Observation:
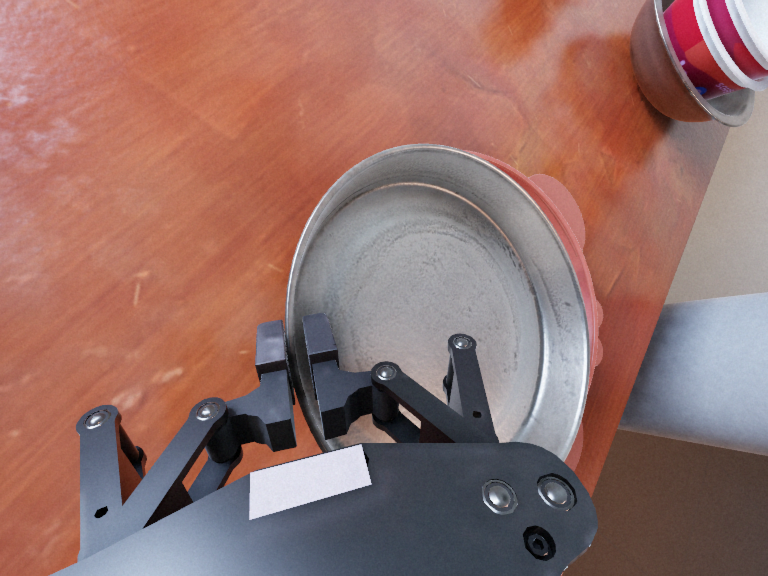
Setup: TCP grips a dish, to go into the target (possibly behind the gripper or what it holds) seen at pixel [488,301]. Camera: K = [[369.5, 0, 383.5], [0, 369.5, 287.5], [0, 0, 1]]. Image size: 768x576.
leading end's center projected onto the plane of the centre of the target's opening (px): x=431, y=326
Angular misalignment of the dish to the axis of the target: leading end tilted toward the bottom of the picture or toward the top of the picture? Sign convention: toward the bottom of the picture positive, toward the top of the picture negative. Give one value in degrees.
1
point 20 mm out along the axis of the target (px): x=519, y=295
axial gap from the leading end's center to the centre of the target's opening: 6.6 mm
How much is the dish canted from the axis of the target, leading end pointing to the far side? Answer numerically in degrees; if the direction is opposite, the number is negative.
-4
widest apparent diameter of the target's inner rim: 317 px
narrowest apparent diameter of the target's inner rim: 247 px
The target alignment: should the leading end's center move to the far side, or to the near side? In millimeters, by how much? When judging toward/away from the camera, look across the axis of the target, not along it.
34.4 mm to the far side
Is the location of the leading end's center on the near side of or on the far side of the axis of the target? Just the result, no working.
near side
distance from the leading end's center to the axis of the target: 35.2 mm
